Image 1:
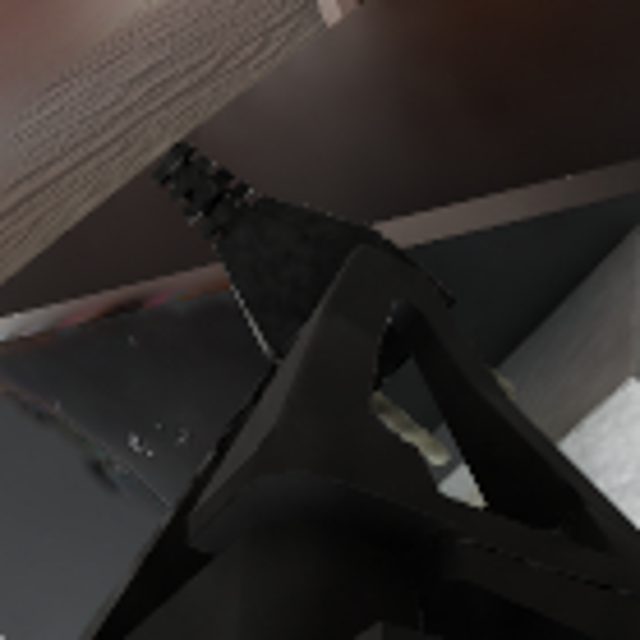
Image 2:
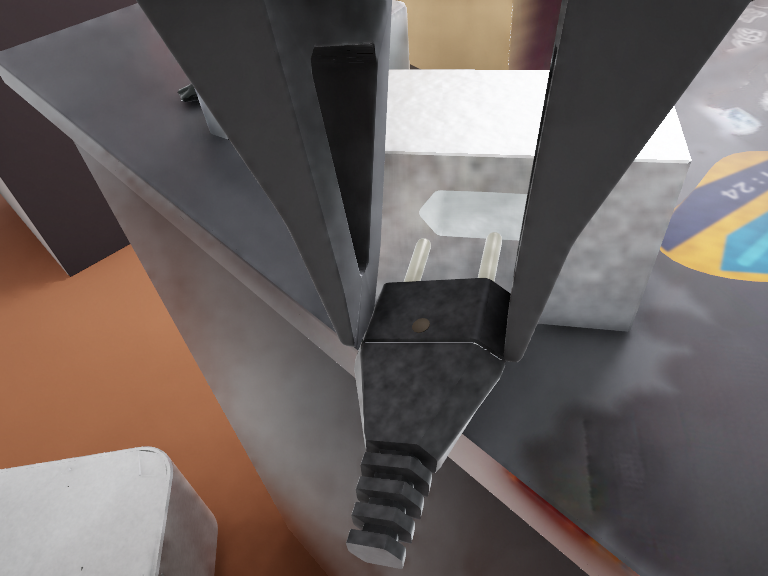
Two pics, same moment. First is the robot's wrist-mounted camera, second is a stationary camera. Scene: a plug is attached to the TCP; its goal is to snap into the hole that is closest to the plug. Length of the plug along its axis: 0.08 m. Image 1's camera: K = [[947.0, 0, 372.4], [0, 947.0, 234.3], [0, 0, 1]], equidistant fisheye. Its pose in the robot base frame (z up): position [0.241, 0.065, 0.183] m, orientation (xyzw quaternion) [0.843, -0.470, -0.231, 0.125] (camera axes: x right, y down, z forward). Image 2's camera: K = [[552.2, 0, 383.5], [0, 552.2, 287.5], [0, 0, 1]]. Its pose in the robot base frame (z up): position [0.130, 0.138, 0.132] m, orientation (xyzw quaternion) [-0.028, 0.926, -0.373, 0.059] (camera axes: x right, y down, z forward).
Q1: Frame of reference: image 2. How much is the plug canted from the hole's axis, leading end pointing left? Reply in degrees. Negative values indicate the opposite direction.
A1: -4
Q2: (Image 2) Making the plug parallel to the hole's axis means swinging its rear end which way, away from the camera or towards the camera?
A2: Towards
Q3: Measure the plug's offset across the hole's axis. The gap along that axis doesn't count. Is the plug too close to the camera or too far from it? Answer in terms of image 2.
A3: Too far
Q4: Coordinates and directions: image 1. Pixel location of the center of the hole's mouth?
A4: (470, 473)
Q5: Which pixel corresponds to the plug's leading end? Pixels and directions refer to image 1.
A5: (479, 430)
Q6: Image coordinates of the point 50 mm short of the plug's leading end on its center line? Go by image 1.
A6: (286, 263)
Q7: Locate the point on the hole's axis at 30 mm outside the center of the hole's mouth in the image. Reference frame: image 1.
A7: (348, 386)
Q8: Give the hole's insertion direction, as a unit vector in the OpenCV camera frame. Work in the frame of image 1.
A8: [0.80, 0.60, 0.05]
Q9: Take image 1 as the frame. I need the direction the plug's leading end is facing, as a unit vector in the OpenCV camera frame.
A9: [0.75, 0.66, 0.05]
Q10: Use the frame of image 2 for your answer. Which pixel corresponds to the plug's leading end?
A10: (459, 237)
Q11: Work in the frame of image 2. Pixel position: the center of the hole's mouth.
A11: (486, 216)
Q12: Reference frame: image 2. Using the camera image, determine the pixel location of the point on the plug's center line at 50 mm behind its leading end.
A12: (415, 402)
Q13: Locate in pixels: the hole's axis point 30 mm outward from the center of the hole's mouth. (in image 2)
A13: (476, 301)
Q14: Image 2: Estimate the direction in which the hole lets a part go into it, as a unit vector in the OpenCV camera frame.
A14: [0.20, -0.72, 0.67]
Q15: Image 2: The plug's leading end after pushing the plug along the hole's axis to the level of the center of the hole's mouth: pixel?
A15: (460, 228)
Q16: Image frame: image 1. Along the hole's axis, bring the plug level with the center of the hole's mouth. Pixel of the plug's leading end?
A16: (494, 441)
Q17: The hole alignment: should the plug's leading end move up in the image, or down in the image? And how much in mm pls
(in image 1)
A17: Down, 7.9 mm
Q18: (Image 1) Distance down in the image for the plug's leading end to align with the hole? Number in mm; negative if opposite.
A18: 7.9
